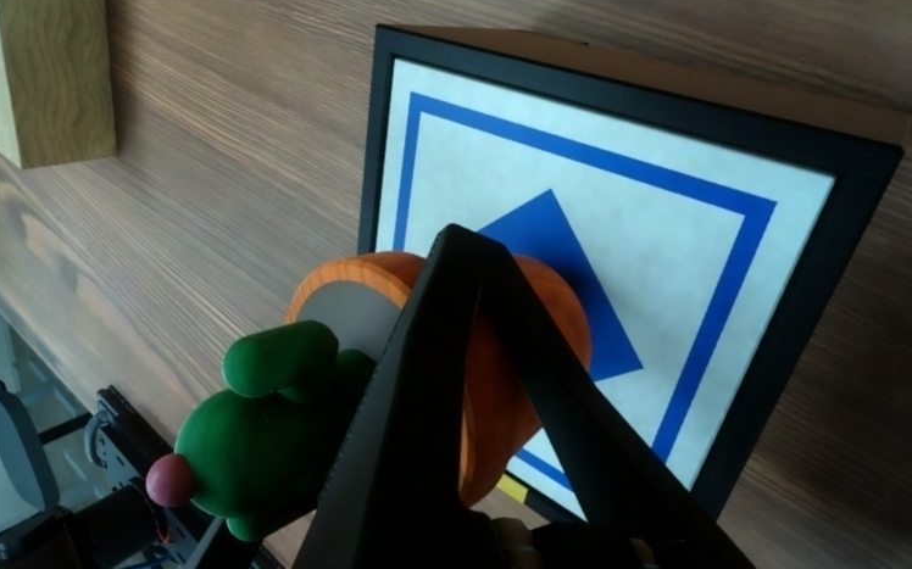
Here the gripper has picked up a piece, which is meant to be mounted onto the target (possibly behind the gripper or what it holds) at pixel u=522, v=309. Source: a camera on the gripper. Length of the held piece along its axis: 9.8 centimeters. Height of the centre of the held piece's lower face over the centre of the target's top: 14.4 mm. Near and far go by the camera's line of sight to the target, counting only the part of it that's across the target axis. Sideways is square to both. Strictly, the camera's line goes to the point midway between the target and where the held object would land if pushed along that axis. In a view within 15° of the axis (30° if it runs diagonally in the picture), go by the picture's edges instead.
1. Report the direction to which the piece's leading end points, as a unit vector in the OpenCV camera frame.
[0.67, -0.17, 0.73]

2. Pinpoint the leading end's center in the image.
[519, 333]

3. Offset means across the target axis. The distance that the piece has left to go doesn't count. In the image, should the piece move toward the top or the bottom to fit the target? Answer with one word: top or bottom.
top

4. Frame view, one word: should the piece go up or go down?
up

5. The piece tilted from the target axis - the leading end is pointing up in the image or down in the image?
down

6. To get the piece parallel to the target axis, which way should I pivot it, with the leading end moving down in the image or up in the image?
up

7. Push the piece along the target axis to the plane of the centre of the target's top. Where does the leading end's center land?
[544, 315]

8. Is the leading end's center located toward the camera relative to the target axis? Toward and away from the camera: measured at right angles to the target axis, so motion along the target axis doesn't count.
yes
